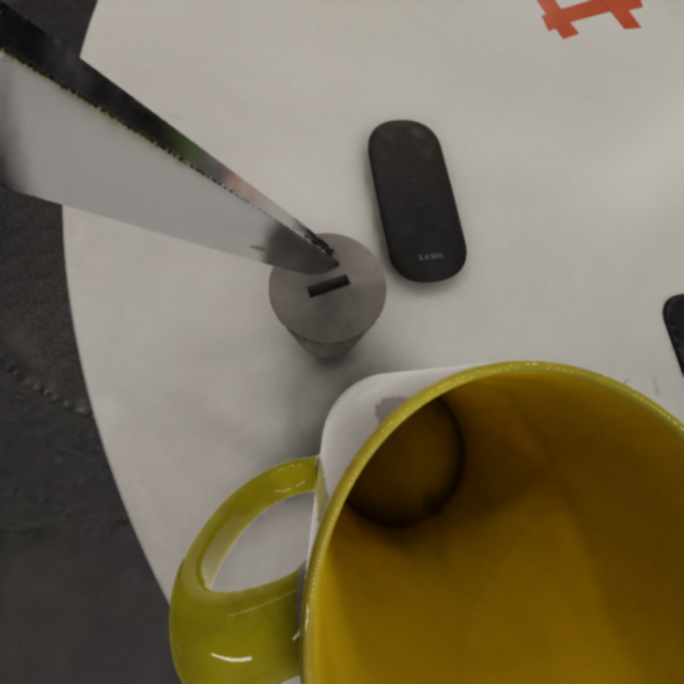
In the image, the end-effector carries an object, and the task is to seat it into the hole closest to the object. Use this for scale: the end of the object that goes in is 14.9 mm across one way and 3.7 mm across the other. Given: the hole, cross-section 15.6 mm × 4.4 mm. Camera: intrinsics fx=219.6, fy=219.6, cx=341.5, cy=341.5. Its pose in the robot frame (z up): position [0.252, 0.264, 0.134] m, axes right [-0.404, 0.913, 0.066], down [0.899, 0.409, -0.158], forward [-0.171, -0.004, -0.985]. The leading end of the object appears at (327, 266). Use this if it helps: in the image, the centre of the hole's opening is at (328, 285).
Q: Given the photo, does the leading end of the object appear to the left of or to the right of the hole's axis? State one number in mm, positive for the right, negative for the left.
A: -0.5
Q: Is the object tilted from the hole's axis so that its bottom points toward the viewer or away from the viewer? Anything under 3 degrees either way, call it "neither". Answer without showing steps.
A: away
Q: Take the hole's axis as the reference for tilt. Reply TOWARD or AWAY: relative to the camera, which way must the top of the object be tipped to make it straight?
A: AWAY
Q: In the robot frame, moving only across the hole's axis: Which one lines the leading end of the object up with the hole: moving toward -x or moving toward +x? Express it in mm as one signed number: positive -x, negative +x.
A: -4.9
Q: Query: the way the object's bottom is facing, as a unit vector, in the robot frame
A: [-0.42, 0.25, -0.87]
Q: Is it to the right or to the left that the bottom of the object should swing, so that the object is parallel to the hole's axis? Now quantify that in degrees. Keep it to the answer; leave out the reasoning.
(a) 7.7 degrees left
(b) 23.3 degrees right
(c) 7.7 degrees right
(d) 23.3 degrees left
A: d
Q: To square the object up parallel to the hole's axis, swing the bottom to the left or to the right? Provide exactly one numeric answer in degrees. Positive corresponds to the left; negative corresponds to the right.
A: 23.3
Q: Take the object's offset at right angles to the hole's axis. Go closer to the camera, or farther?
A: Closer.
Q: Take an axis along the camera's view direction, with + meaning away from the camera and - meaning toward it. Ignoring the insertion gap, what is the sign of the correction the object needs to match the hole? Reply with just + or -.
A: -
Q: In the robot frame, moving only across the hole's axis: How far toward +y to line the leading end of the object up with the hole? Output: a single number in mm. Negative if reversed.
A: 2.7
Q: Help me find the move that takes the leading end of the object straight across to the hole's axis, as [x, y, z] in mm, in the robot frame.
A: [4.9, 2.7, 0.0]
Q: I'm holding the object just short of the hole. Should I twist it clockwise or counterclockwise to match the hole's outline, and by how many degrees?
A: Counterclockwise, 9.3 degrees.
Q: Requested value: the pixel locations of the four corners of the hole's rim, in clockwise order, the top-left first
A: (306, 287), (346, 273), (350, 284), (310, 298)
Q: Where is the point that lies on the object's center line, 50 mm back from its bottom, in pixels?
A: (187, 202)
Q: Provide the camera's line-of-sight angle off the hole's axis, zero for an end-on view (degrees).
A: 23.4 degrees
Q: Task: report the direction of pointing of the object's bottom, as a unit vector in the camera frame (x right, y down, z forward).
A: [0.34, -0.14, 0.93]
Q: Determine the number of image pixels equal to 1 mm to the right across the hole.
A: 2.7
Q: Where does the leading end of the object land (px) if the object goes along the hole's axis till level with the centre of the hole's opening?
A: (327, 271)
